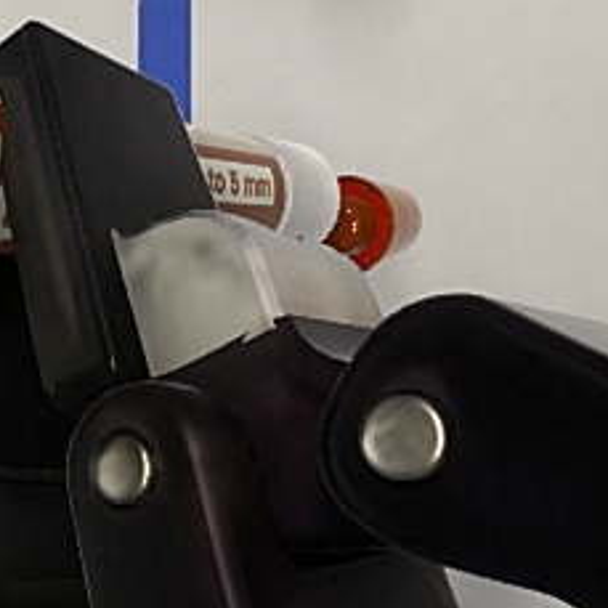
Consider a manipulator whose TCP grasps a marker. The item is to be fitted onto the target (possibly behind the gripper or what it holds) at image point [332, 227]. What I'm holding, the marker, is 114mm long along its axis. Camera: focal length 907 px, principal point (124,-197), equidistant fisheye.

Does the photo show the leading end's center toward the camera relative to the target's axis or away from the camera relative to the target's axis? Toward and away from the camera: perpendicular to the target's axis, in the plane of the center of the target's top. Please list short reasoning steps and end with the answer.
Leading end at (286,200), target at (332,227)
Gap along the axis ≈ 23.2 mm
Pushed straight on, it lands at (345,198)
Its miss has a component of 14.3 px toward the camera
Scale that way ≈ 5.24 px/mm
Offset = 14.3 / 5.24 = 2.7 mm
=> toward
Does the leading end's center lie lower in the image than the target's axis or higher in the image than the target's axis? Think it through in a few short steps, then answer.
Leading end at (286,200), target at (332,227)
Gap along the axis ≈ 23.2 mm
Pushed straight on, it lands at (345,198)
Its miss has a component of 27.8 px up in the image
Scale that way ≈ 5.55 px/mm
Offset = 27.8 / 5.55 = 5.0 mm
=> higher
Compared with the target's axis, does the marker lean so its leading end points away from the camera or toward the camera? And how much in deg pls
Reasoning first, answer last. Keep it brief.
If it were straight, the marker would be seen about 26° from end-on
It's seen about 27° from end-on
Its back end leans 27 - 26 = 1° away from the camera, so its leading end points toward the camera
=> toward, 1°
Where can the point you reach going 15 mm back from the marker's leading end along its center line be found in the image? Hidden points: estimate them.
(238,196)
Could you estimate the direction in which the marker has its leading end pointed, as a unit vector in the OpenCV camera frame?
[0.60, 0.39, 0.70]
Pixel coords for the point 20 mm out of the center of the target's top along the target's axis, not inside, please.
(281,232)
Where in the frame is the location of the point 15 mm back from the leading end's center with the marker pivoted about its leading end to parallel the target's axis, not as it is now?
(238,200)
